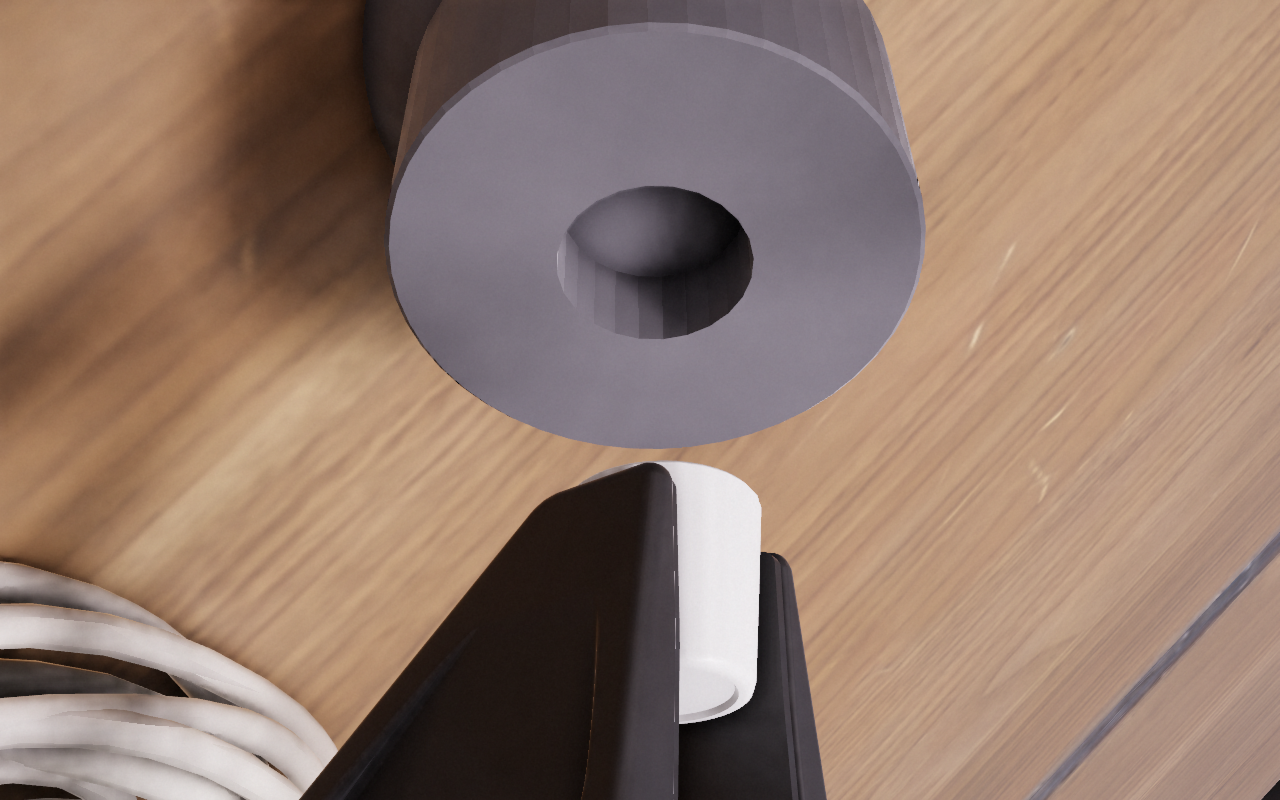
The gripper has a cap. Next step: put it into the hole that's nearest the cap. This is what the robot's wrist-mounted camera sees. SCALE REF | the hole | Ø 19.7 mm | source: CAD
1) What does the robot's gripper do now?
Swing the cap's tail end 13.1 degrees to the near side, pivoting on its leading end. Shift the cap 2 mm to the near side. Then guide it straight in.
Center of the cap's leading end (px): [661, 507]
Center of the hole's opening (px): [655, 266]
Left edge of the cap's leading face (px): [562, 509]
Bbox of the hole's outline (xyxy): [557, 185, 753, 339]
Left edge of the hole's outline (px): [556, 268]
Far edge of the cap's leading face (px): [662, 552]
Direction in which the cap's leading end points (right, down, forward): [-0.01, -0.84, 0.54]
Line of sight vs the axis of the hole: 39.2 degrees
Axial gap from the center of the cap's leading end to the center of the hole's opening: 31 mm
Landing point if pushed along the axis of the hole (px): [656, 278]
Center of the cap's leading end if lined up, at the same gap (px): [660, 495]
